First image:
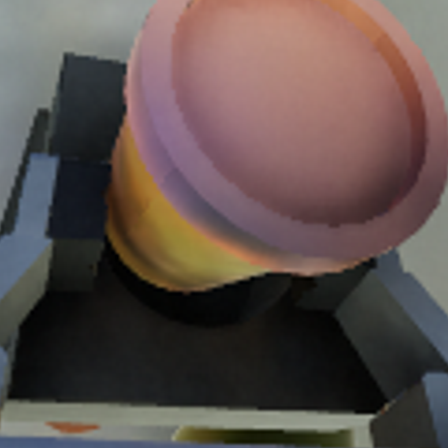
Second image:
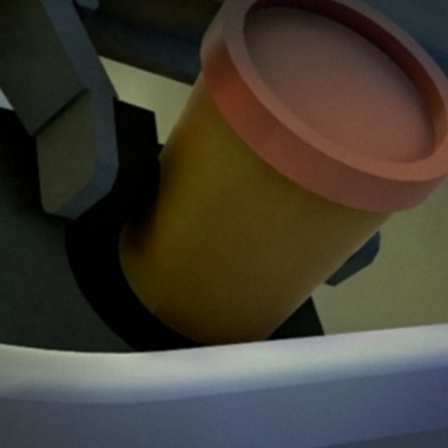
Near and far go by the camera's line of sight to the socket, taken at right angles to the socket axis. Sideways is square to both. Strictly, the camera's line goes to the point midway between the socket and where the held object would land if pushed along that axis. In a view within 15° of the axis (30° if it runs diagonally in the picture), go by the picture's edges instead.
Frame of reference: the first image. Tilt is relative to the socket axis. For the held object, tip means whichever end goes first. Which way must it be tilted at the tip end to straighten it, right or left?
right
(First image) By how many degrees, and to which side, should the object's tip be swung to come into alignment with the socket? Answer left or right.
3 degrees, right
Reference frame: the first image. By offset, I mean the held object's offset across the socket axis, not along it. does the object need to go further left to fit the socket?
no
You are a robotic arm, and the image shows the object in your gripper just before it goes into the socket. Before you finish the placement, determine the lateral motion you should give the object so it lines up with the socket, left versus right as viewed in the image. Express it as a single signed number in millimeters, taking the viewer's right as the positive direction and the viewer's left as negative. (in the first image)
+5 mm
